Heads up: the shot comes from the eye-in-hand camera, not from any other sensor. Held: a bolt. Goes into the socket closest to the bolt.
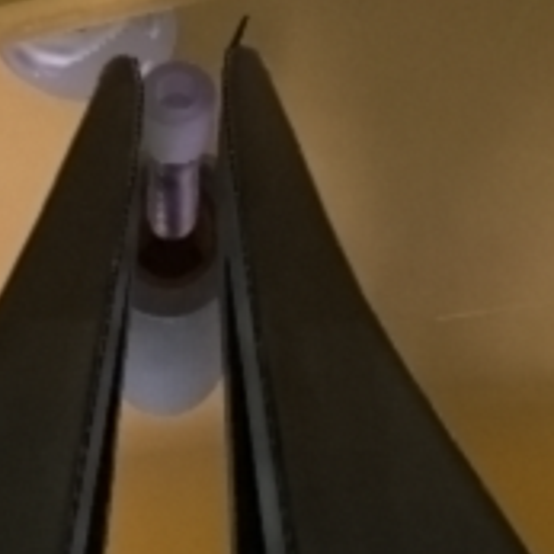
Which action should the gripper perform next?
Swing the bolt's tail end 7.9° closer to the camera, pivoting on its leading end. Then guide it straight in.
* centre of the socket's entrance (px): [171, 230]
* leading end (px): [172, 216]
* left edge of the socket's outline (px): [129, 230]
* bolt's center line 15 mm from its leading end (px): [175, 134]
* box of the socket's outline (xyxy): [129, 186, 212, 278]
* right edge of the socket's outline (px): [212, 229]
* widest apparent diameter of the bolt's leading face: 49 px
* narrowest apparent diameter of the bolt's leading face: 47 px
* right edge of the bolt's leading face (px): [196, 216]
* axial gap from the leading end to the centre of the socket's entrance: 3.4 mm
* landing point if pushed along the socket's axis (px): [171, 230]
